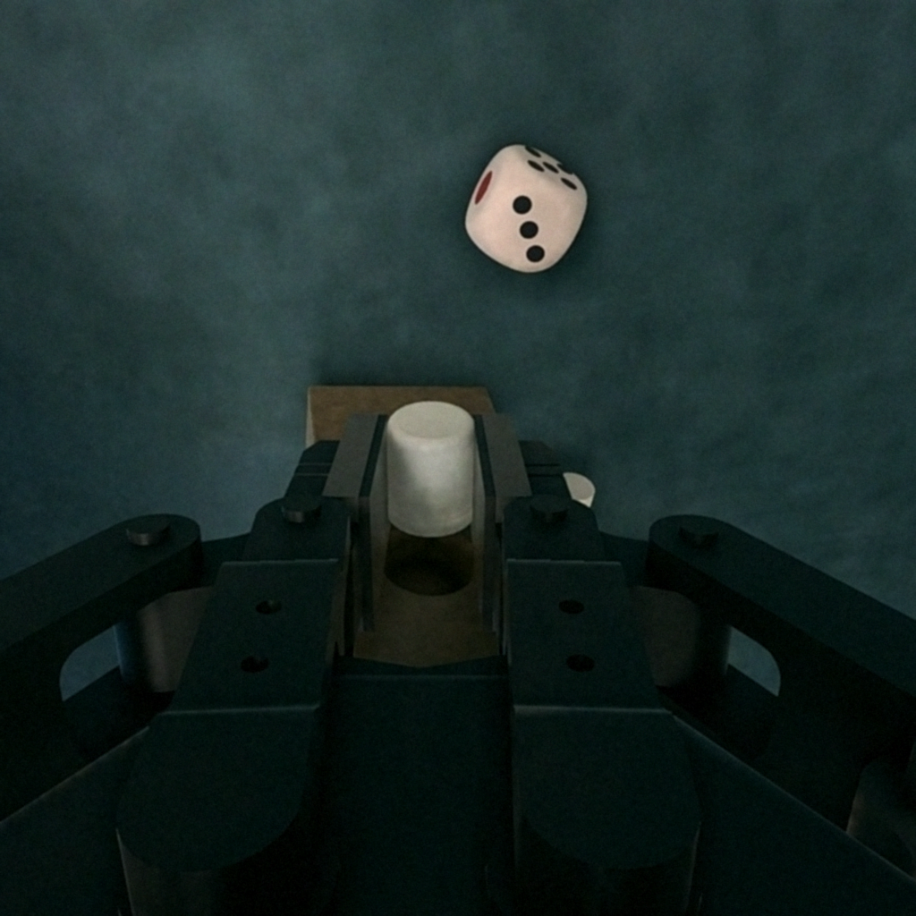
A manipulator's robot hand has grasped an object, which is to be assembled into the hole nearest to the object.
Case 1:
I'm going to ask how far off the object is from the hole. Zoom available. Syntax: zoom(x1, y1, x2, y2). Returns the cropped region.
zoom(260, 340, 550, 630)
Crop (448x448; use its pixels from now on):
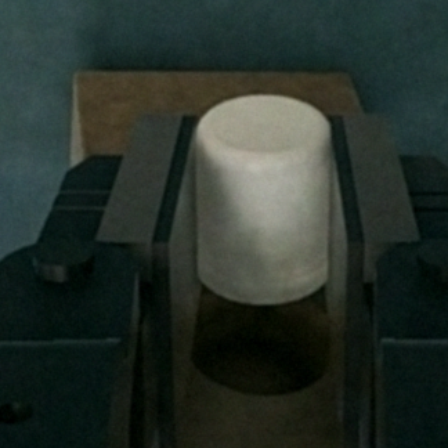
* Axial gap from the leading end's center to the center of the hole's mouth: 6 mm
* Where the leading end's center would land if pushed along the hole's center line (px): [258, 297]
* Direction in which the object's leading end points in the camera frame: [-0.02, 0.83, 0.55]
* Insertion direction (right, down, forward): [-0.14, 0.77, 0.62]
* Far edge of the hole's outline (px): [268, 284]
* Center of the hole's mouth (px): [259, 336]
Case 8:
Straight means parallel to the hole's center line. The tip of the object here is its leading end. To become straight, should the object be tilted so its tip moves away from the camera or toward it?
It should be tilted so its tip moves away from the camera.
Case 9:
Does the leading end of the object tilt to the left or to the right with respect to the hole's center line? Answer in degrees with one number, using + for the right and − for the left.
7
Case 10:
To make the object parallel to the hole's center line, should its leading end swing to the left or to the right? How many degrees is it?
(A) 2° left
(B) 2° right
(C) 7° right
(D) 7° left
D
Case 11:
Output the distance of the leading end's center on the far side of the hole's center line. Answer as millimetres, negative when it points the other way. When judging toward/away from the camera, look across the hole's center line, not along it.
6
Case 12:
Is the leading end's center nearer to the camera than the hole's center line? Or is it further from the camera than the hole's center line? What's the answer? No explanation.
Further
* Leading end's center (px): [263, 261]
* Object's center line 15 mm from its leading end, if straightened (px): [280, 161]
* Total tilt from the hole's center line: 9°
